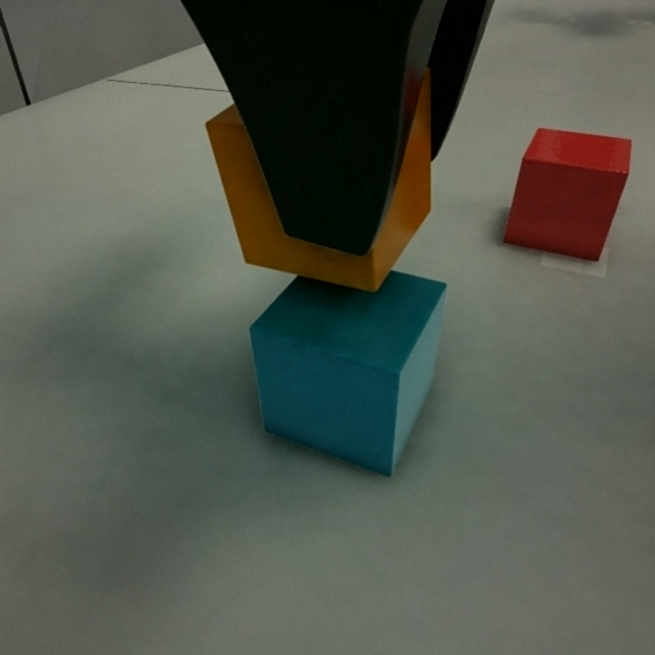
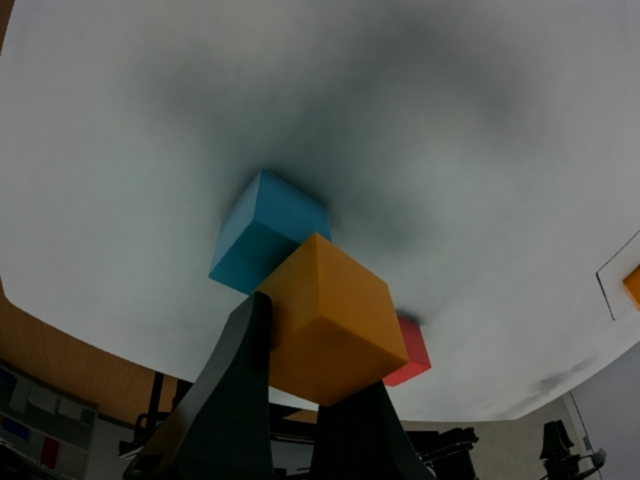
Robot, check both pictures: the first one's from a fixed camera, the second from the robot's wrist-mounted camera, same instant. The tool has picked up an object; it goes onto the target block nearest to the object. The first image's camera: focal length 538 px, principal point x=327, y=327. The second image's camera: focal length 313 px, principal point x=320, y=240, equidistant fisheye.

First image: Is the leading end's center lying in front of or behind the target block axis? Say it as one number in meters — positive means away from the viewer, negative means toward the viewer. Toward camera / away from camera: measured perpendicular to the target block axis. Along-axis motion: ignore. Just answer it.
0.0204

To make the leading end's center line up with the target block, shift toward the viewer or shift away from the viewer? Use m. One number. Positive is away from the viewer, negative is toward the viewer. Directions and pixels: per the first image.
-0.0204

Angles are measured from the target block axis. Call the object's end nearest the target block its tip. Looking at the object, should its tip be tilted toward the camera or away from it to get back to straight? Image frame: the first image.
toward

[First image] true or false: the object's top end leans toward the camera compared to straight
true

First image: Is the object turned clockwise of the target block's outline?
Yes.

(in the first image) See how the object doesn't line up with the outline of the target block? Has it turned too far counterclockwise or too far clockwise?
clockwise

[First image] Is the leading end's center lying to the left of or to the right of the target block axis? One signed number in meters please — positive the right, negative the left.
-0.0036

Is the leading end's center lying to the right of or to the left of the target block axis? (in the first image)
left

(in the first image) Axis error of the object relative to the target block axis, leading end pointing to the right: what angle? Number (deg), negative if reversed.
6.4

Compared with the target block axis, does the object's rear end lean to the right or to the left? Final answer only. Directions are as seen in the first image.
left
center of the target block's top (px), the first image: x=352, y=303
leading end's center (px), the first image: x=339, y=236
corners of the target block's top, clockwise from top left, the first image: x=317, y=251, x=449, y=280, x=400, y=373, x=246, y=327
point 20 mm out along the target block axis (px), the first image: x=353, y=235
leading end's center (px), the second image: x=319, y=288
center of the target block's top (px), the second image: x=269, y=272
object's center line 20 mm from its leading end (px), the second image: x=321, y=325
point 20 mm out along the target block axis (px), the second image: x=267, y=310
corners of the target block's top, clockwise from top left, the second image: x=253, y=218, x=337, y=264, x=281, y=311, x=206, y=278
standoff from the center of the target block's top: 0.0084 m
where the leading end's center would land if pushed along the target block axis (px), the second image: x=318, y=273
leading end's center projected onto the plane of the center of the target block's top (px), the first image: x=340, y=262

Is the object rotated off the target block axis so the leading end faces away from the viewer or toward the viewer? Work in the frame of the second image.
away

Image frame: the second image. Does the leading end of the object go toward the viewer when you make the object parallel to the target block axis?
yes
